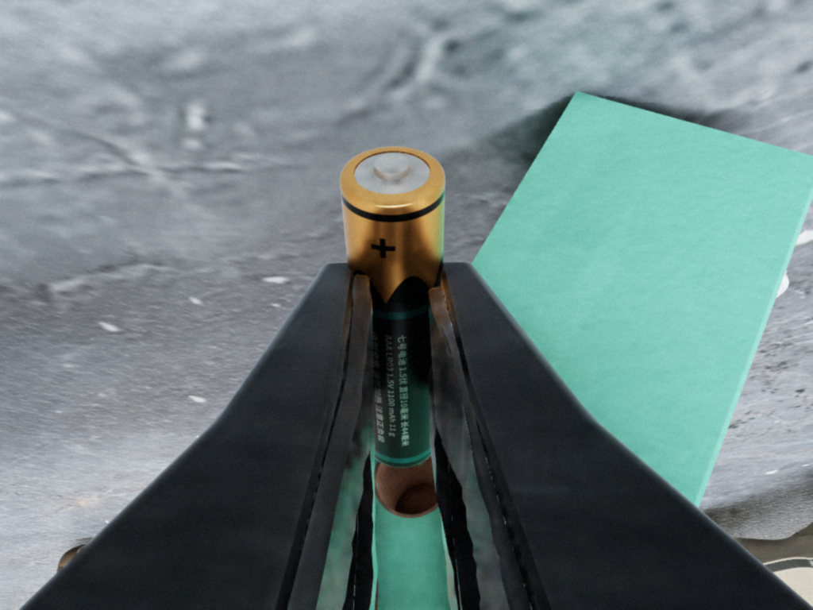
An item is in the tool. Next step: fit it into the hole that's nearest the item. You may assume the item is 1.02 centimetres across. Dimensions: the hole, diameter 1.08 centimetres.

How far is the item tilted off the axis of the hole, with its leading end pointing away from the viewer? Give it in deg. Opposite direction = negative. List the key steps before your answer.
Leading end at [401, 439]
30 mm back along its center line: [396, 277]
If it were straight, that would be at [363, 334]
The difference has a component of 47.9 px away from the viewer
At about 7.94 px/mm, that's 47.9 / 7.94 = 6.0 mm
Its tail end leans asin(6.0 / 30) = 12° that way, so its leading end points toward the viewer
Final answer: -12
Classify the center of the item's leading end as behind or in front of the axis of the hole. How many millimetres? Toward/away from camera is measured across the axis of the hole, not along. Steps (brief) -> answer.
Leading end at [401, 439], hole at [411, 478]
Gap along the axis ≈ 11.1 mm
Pushed straight in, it lands at [411, 465]
Its miss has a component of 11.7 px away from the viewer
Scale that way ≈ 6.39 px/mm
Offset = 11.7 / 6.39 = 1.8 mm
Final answer: behind, 1.8 mm
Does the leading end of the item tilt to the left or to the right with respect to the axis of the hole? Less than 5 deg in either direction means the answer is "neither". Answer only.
left
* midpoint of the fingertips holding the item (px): [397, 318]
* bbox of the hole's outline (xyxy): [376, 443, 447, 514]
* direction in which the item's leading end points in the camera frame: [0.02, 0.72, 0.69]
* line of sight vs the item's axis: 35 deg
